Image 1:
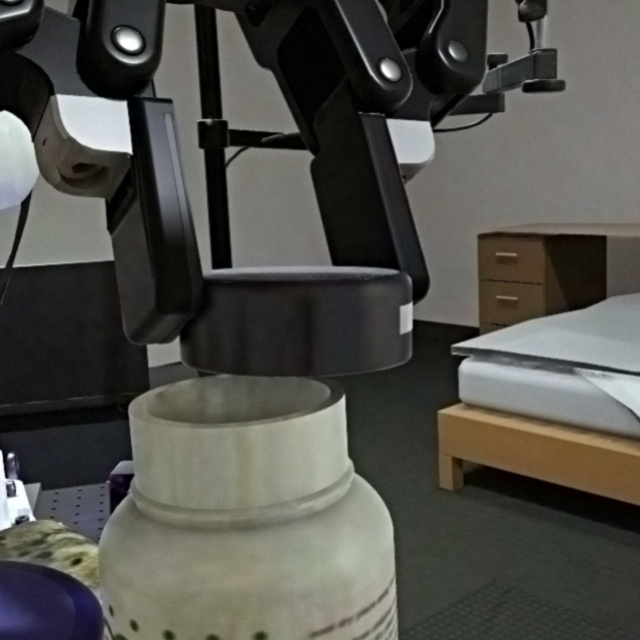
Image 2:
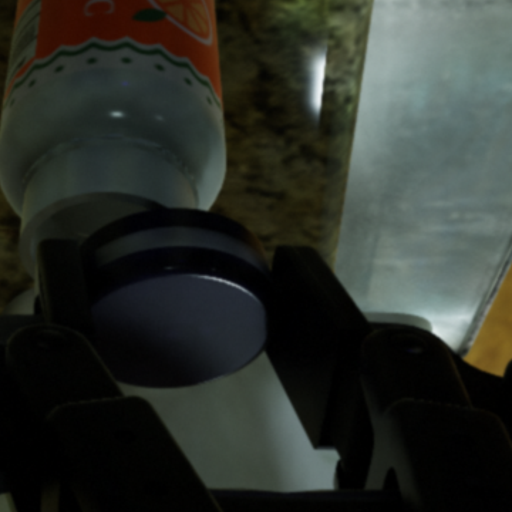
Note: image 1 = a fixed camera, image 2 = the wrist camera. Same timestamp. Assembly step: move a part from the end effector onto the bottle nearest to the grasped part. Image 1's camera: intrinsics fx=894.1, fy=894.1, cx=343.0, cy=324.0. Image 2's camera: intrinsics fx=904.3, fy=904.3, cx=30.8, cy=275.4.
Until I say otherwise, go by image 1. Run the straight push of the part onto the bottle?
No. Swing the part's rear end 3 degrees left and 3 degrees to the near side, pivoting on its leading end. Shift the part 10 mm left and 5 mm to the near side. Then slide it straight on.
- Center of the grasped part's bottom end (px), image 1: [296, 357]
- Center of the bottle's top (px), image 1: [237, 396]
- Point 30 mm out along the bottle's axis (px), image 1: [224, 216]
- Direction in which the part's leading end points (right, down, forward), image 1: [0.01, 0.99, 0.12]
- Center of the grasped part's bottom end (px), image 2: [165, 275]
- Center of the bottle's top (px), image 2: [106, 253]
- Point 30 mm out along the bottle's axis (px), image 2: [102, 379]
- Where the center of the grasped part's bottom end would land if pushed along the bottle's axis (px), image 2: [165, 256]
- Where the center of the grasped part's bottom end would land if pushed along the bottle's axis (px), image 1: [298, 384]

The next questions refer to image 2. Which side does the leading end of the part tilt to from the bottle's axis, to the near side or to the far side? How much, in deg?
Far side, 1 degree

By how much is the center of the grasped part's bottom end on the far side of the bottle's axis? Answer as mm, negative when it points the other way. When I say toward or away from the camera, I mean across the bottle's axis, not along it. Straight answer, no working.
+1

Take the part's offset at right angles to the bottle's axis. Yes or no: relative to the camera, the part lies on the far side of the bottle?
Yes

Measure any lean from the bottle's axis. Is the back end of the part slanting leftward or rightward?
It slants rightward.

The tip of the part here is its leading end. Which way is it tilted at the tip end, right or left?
left
